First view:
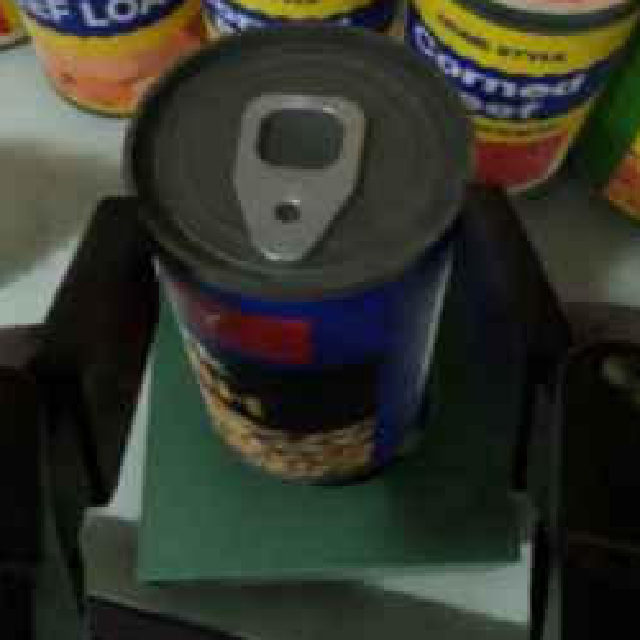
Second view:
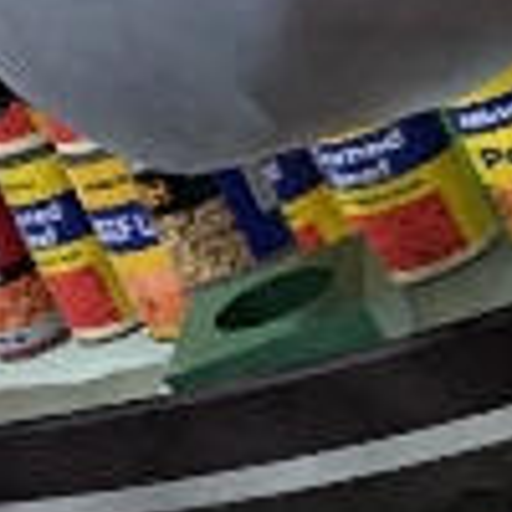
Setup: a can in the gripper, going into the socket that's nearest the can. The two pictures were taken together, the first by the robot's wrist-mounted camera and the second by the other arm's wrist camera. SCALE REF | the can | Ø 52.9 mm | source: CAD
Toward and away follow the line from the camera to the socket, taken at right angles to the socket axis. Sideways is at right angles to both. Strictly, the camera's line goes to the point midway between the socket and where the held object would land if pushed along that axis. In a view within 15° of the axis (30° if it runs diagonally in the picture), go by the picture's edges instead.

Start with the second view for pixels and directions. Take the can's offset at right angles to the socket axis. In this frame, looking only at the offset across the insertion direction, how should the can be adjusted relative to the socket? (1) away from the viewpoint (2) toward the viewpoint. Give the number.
1

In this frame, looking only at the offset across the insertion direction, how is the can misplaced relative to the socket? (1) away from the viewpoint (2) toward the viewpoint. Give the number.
2

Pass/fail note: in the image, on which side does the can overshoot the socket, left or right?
Left

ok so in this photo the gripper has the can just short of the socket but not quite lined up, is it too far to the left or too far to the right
too far to the left

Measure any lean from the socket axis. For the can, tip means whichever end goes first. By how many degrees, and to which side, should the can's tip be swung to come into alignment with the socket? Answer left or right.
1.9 degrees, right

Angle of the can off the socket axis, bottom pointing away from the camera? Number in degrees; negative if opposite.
-7.5

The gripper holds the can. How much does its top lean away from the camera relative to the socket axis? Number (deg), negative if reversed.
7.5
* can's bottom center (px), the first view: (313, 366)
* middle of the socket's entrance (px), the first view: (330, 368)
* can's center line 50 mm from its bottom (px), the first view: (306, 251)
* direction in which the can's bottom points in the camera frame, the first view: [0.02, 0.63, 0.77]
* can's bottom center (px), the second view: (244, 268)
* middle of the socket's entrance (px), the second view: (274, 297)
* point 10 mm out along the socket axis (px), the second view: (260, 274)
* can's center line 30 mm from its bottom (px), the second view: (206, 193)
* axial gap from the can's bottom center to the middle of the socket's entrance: 15 mm
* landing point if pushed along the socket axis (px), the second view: (264, 304)
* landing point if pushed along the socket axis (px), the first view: (314, 384)

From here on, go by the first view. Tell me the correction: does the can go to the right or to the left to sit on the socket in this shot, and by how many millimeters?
To the right, 4 millimeters

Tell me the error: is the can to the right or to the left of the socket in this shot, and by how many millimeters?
To the left, 4 millimeters
